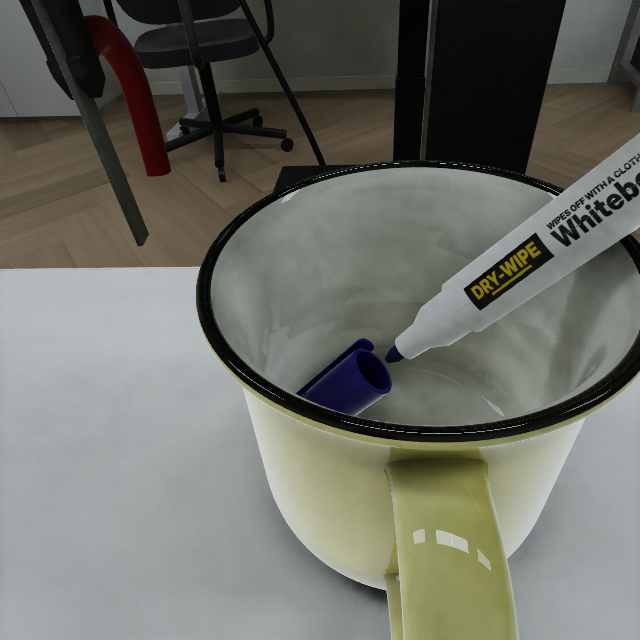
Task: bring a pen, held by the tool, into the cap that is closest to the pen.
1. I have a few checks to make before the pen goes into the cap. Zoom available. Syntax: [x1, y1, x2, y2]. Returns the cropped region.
[330, 300, 460, 430]
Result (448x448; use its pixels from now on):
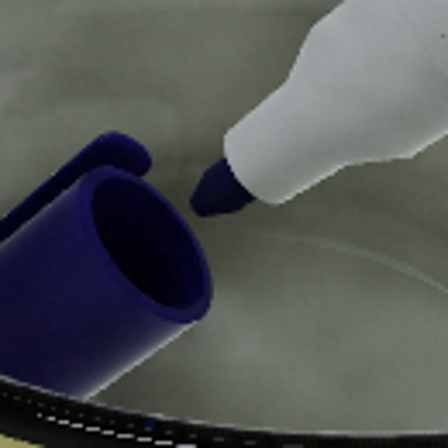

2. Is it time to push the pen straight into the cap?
No. Tilt the pen's rear end 6° further from the camera, pivoting on its leading end. Then guide it straight in.
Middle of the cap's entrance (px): (148, 241)
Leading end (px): (194, 209)
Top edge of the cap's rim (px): (101, 180)
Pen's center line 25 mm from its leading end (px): (420, 48)
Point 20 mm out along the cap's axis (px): (321, 109)
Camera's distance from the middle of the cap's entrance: 14.0 cm
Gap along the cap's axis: 0.0054 m
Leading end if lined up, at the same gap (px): (192, 207)
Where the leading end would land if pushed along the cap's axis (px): (150, 243)
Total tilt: 6°
